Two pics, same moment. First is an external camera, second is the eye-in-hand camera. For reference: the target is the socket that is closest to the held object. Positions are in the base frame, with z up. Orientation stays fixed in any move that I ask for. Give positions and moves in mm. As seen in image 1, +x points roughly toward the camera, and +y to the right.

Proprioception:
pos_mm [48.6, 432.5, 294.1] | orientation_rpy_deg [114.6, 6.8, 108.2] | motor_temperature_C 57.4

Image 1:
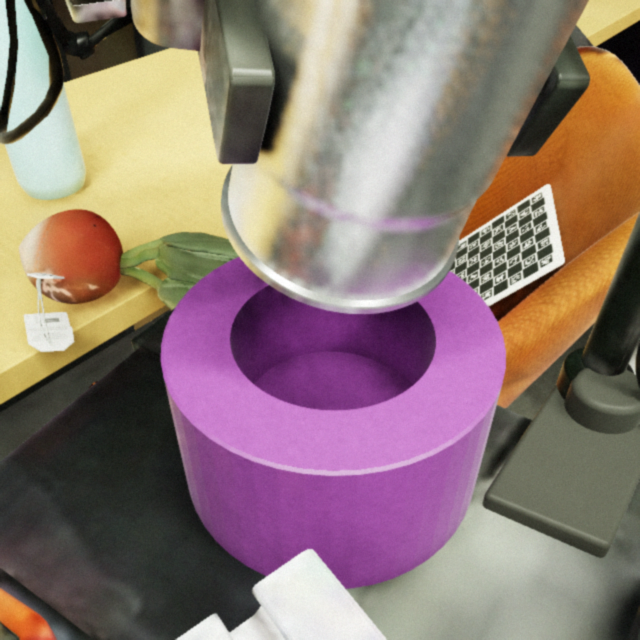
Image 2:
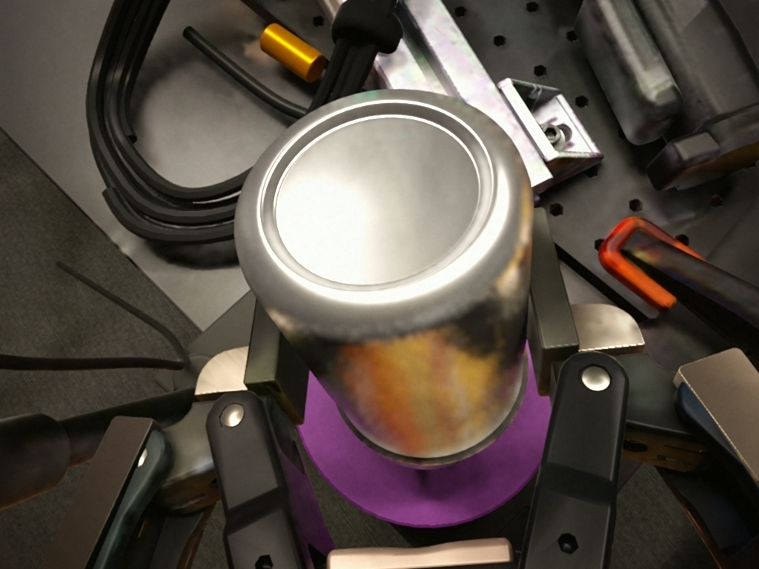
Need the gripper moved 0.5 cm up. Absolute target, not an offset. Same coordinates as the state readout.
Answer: [48.6, 432.5, 299.1]
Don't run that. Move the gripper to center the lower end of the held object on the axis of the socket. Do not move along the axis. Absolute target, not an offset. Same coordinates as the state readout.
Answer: [44.9, 430.8, 294.1]
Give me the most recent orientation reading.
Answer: [114.6, 6.8, 108.2]
